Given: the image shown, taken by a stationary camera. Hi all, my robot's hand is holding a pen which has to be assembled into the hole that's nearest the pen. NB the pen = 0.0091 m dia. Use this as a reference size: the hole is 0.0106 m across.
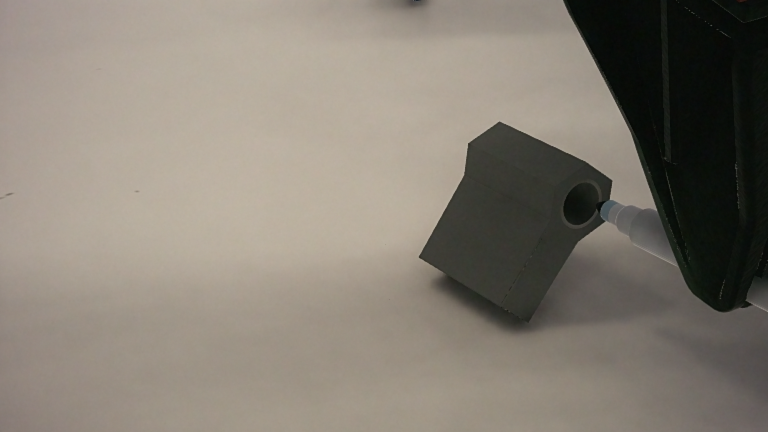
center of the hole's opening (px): [581, 203]
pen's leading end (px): [598, 204]
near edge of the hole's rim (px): [566, 196]
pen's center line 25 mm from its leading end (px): [670, 240]
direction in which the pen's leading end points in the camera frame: [-0.55, -0.32, 0.78]
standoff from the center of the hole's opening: 7.2 mm
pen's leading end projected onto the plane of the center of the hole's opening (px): [578, 195]
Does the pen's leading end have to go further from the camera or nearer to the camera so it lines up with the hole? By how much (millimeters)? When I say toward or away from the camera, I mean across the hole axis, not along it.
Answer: 2.0 mm further
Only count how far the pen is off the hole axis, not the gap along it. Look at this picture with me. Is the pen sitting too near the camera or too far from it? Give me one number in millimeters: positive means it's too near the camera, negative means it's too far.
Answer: +2.0 mm
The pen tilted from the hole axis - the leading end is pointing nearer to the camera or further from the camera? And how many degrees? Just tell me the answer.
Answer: 0°
